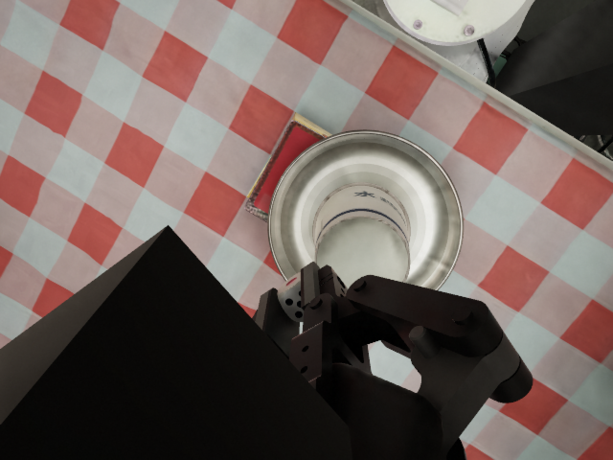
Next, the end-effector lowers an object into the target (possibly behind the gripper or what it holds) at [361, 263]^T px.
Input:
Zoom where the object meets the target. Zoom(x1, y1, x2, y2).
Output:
zoom(160, 110, 450, 400)
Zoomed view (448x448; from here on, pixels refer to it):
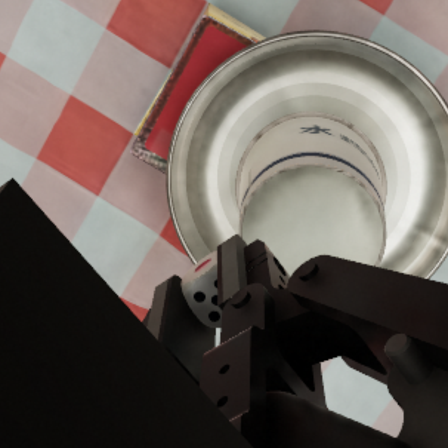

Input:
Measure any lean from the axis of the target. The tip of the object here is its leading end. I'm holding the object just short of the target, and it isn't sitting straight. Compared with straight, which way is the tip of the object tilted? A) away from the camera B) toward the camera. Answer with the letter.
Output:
B

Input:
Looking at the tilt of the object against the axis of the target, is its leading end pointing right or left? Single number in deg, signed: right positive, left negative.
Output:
-3

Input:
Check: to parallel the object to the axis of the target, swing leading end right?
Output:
Yes

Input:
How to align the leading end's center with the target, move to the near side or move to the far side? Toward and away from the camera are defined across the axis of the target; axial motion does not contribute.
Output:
Near side

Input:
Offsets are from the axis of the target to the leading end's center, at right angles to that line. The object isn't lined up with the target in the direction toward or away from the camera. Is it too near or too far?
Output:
Too far
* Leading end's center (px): (222, 276)
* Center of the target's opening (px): (311, 236)
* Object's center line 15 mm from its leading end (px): (217, 296)
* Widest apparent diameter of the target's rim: 141 px
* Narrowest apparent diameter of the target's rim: 136 px
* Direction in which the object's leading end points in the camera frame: [0.08, -0.26, 0.96]
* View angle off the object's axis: 23 degrees
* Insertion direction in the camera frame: [0.12, -0.19, 0.97]
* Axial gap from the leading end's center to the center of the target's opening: 31 mm
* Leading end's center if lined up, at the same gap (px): (311, 263)
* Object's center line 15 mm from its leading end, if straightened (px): (216, 293)
